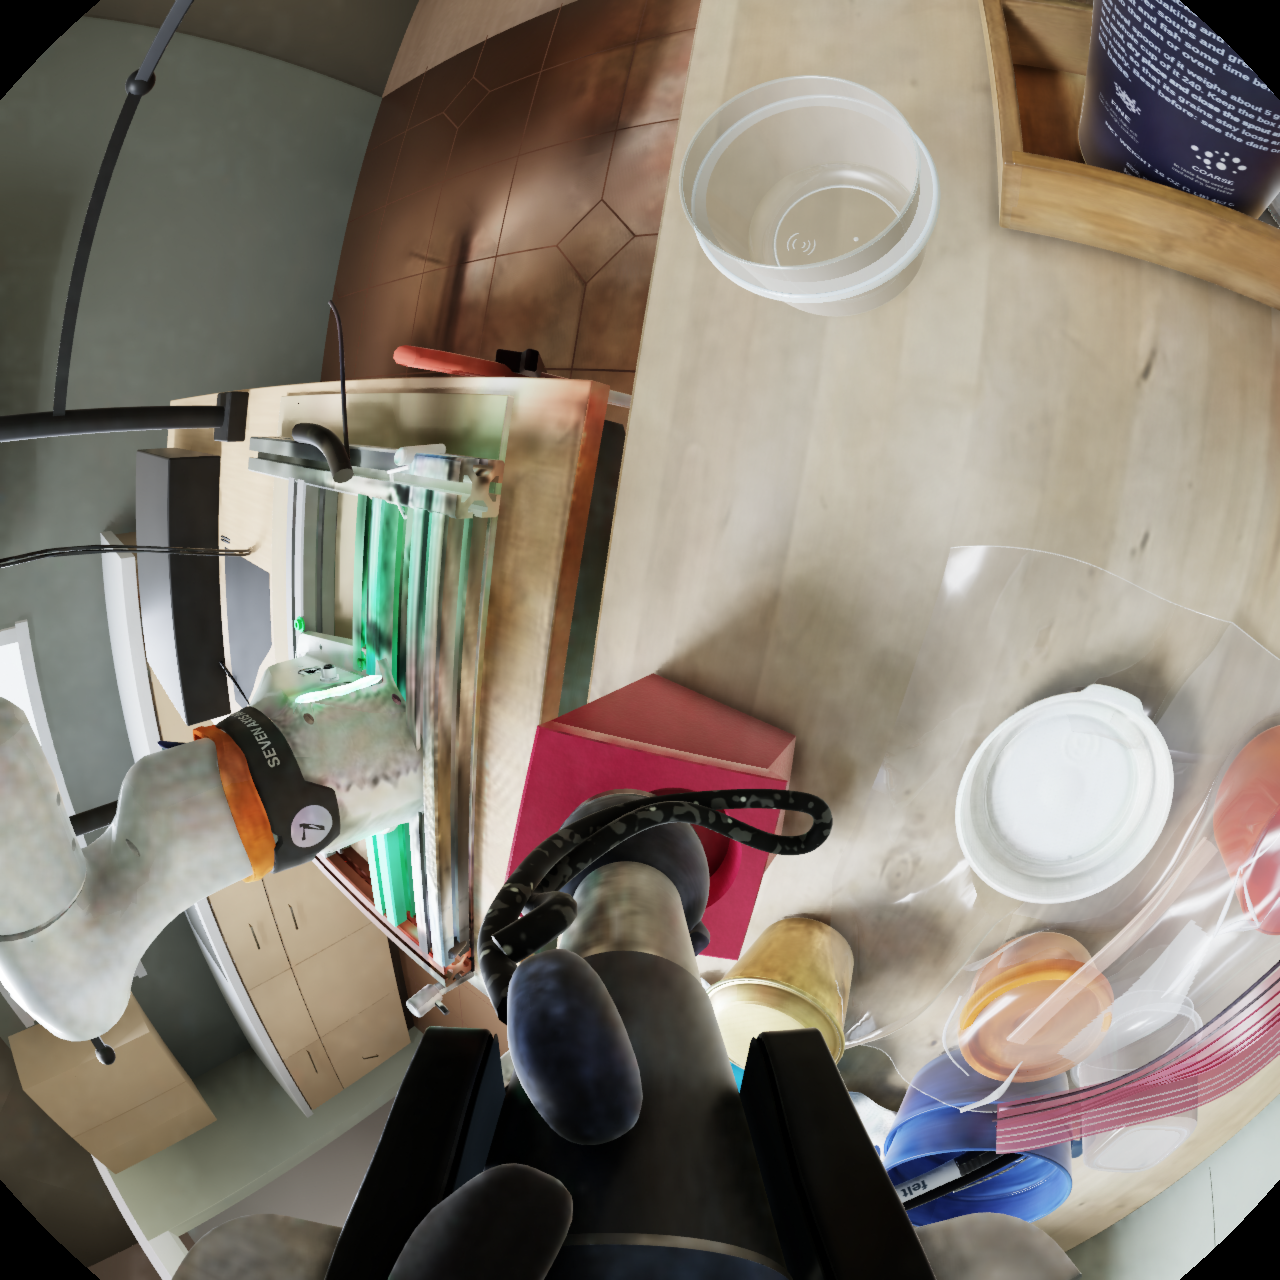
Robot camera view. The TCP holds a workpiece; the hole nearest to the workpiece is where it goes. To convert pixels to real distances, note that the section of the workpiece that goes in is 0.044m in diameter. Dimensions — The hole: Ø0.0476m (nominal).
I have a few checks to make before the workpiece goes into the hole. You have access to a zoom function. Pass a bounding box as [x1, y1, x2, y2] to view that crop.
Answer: [220, 520, 870, 1170]
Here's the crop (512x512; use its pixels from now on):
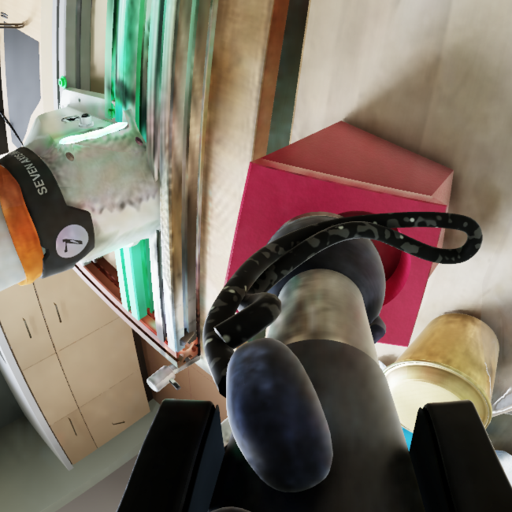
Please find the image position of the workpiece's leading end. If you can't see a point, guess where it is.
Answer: [320, 264]
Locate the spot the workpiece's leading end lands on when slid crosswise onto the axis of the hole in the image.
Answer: [361, 281]
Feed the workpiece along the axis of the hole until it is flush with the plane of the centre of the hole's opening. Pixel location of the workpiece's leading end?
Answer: [321, 248]
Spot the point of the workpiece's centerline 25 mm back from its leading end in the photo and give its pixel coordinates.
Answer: [320, 285]
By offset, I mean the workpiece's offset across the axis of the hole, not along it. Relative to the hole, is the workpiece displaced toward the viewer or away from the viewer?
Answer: Toward the viewer
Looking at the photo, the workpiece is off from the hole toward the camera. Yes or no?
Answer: Yes
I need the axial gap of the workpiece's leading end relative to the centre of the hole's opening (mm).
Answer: 25.1
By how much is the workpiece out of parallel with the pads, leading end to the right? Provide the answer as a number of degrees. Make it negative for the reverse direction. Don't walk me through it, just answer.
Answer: 1
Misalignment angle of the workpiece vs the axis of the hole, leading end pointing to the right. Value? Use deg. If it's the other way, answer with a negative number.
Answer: -1
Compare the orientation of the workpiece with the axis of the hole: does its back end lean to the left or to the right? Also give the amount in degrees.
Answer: 1 deg right
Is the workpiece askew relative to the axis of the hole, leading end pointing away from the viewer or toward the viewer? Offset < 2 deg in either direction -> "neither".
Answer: neither
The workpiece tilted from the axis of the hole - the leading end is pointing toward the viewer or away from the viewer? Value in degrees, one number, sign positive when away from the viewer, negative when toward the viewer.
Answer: 0
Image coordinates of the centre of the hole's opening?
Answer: [357, 263]
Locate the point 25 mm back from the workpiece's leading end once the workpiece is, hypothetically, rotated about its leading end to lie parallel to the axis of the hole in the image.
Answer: [320, 286]
